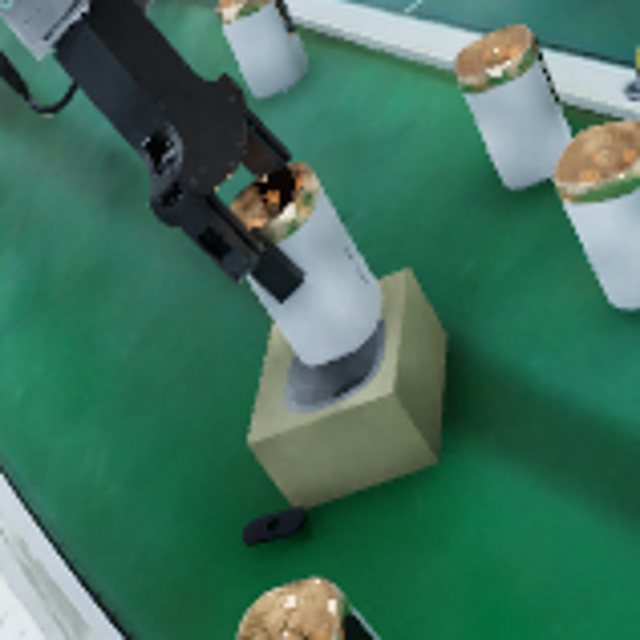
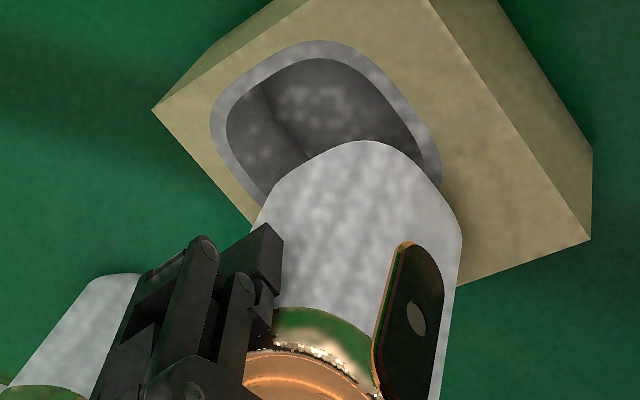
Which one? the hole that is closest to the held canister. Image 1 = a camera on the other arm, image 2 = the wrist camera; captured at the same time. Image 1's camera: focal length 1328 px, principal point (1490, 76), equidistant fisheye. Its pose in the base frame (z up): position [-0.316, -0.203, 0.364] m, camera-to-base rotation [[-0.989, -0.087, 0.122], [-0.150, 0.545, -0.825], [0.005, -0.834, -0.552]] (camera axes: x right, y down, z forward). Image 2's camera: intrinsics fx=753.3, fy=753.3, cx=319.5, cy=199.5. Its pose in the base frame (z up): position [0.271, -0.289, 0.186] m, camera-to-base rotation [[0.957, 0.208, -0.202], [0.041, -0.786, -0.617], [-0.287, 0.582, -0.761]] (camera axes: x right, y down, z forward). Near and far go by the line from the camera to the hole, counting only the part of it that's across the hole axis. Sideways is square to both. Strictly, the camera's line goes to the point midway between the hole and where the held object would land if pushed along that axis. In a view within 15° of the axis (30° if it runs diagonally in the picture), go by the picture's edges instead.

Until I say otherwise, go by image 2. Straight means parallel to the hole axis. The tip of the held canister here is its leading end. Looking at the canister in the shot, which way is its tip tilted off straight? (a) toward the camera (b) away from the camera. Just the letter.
b
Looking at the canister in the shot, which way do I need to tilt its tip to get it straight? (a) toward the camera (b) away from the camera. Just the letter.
a
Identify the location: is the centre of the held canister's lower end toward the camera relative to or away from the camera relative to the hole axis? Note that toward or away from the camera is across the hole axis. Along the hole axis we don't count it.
away
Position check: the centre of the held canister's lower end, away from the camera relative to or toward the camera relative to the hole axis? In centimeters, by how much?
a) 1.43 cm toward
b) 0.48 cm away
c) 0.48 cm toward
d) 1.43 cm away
d
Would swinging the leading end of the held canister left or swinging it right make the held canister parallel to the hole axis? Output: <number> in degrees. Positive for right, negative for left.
+2
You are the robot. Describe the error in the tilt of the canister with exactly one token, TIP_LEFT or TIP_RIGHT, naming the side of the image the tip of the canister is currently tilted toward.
TIP_LEFT
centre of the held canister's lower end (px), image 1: (342, 327)
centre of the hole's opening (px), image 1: (335, 363)
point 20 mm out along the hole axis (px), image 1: (314, 329)
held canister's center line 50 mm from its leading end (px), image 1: (290, 242)
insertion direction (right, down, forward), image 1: [0.00, 0.83, 0.55]
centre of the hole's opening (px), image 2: (322, 151)
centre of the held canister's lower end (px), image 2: (364, 220)
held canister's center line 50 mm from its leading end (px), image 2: (321, 352)
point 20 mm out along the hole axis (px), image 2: (299, 194)
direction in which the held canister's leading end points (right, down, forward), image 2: [0.24, -0.58, 0.78]
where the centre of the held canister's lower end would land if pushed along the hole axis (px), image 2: (365, 216)
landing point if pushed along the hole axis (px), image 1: (344, 329)
